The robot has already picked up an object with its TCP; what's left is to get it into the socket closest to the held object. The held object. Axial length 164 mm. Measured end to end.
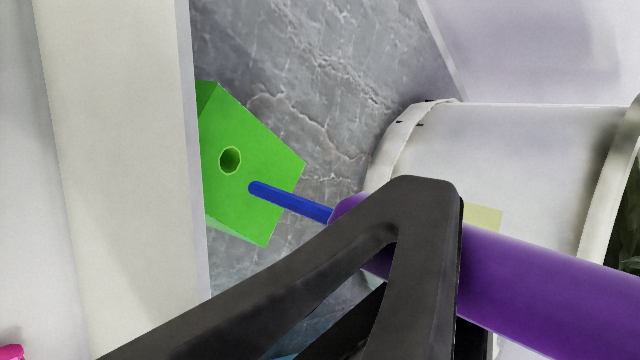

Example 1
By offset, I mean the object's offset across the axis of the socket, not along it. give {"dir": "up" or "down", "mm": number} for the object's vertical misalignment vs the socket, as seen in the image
{"dir": "down", "mm": 6.8}
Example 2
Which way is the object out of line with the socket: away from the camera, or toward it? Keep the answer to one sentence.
It is out of line toward the camera.
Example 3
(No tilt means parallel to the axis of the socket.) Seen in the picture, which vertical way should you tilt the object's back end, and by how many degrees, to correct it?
Up, 3°
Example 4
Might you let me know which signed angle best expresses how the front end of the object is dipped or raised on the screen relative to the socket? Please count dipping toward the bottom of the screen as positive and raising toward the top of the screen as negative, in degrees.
-3°
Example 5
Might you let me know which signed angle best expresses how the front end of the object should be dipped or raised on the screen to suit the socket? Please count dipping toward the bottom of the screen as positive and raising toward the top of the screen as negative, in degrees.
+3°
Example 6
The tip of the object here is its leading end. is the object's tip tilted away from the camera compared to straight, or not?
yes
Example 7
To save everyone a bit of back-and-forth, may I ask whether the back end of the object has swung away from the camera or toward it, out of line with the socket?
Toward
